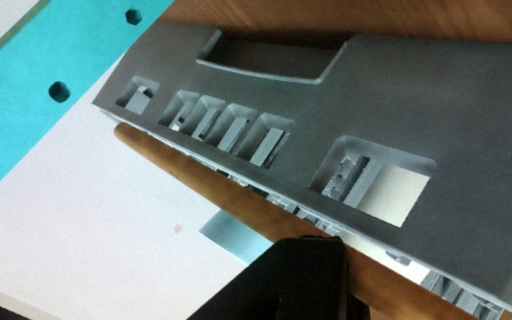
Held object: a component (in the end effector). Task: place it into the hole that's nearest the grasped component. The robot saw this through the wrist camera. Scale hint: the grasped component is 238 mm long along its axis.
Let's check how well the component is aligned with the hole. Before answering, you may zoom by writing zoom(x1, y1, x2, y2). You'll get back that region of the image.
zoom(30, 30, 170, 170)
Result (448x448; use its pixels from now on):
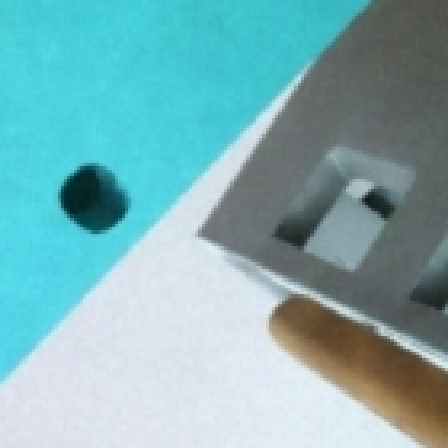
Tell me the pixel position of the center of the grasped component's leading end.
(296, 324)
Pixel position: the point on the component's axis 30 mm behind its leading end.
(390, 381)
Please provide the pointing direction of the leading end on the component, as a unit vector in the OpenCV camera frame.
[-0.51, -0.23, 0.83]
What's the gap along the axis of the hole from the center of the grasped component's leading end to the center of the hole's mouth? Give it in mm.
Can't tell exactly from nearly end-on: probably 75 to 105 mm. A side view would help.
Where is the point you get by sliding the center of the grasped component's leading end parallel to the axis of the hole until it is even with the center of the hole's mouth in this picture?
(111, 226)
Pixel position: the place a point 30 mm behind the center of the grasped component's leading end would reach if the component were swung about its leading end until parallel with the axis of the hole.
(393, 375)
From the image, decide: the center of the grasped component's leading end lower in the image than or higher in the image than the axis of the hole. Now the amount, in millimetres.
lower, 4.5 mm
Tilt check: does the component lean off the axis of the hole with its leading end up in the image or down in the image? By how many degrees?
up, 1.1°
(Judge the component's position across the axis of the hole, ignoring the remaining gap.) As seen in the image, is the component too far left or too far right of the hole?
Too far right
